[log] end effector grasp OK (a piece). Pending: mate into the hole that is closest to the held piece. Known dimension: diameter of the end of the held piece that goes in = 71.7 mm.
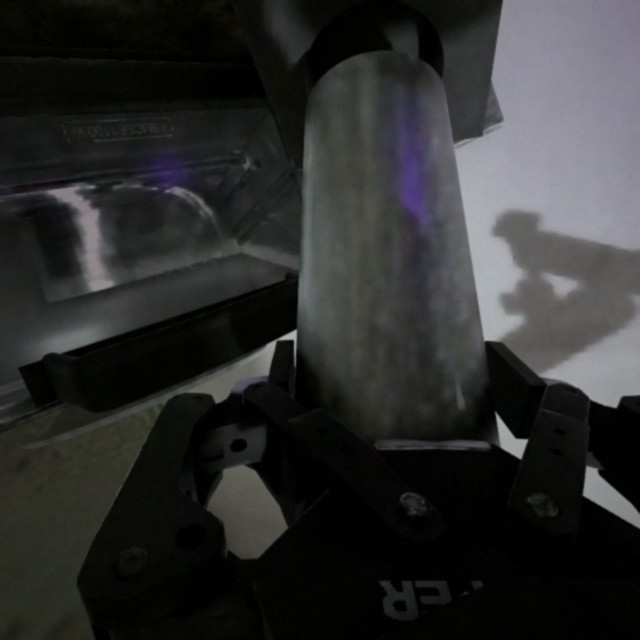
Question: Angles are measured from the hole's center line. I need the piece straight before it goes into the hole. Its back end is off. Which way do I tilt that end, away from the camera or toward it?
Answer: Toward the camera.

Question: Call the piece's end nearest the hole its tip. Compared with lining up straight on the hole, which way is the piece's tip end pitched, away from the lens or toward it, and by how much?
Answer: Toward the lens, 9°

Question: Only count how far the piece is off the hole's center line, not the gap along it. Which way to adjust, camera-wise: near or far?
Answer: Near.
